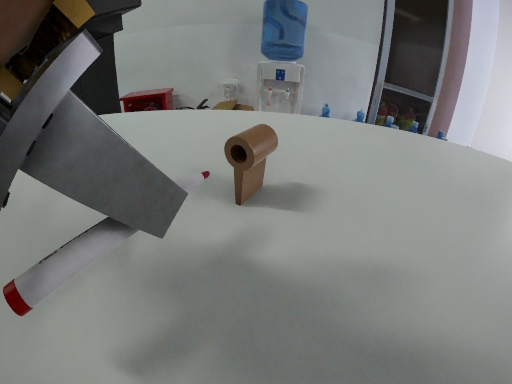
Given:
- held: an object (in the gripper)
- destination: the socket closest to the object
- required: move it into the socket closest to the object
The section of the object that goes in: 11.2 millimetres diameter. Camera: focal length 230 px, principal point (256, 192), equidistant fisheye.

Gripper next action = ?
Shift the object 4.6 mm nearer to the camera. Then push it straight in.

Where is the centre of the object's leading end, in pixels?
(209, 172)

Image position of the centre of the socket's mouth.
(238, 154)

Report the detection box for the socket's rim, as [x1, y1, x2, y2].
[230, 144, 246, 163]

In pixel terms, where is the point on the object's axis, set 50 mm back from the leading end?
(138, 214)

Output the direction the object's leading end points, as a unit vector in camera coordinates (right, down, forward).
[0.52, -0.43, 0.73]

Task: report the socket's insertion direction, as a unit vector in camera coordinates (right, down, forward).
[0.53, -0.47, 0.71]

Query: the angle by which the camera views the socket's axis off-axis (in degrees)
43.0°

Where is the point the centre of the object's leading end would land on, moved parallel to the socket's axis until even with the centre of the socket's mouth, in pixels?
(234, 157)

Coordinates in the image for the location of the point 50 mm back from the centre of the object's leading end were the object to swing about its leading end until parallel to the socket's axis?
(139, 218)
